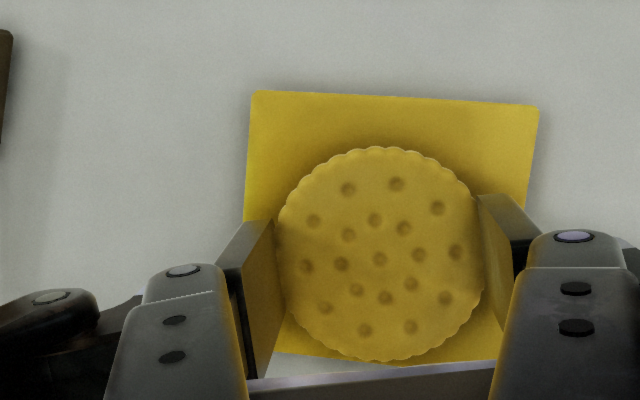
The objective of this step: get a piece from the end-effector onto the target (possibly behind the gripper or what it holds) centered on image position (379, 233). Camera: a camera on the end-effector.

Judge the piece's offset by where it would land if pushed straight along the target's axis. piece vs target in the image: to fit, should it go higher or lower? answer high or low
high
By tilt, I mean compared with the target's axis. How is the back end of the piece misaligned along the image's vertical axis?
Tilted down
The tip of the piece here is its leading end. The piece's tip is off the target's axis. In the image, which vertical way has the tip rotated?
Up
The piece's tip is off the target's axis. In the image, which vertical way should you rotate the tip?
Down
